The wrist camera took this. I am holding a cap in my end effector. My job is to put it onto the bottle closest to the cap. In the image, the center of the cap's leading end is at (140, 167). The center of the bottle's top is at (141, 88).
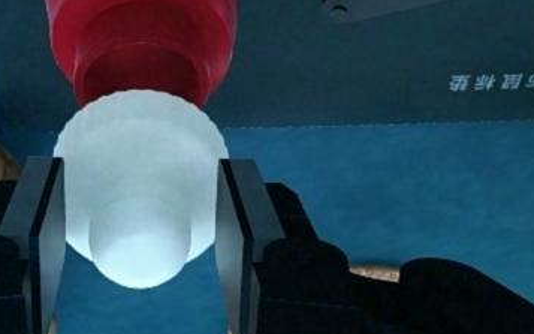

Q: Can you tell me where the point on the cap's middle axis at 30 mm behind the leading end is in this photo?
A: (139, 253)
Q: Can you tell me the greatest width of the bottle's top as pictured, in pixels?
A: 137 px
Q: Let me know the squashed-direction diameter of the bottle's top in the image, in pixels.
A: 98 px
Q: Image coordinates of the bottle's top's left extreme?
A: (72, 88)
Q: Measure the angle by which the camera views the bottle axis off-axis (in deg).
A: 44.0°
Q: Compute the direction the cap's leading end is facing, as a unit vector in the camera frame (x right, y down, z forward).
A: [0.01, -0.44, 0.90]
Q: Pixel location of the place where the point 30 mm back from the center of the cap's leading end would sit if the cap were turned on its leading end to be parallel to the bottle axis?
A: (139, 287)
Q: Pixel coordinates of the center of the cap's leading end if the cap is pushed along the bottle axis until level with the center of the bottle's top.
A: (141, 127)
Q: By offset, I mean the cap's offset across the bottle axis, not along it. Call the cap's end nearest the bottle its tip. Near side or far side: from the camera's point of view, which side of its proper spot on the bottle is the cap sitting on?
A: Far side
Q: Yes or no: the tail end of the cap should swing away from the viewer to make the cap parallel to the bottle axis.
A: yes
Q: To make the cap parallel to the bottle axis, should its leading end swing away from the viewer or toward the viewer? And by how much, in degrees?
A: toward, 17.9°
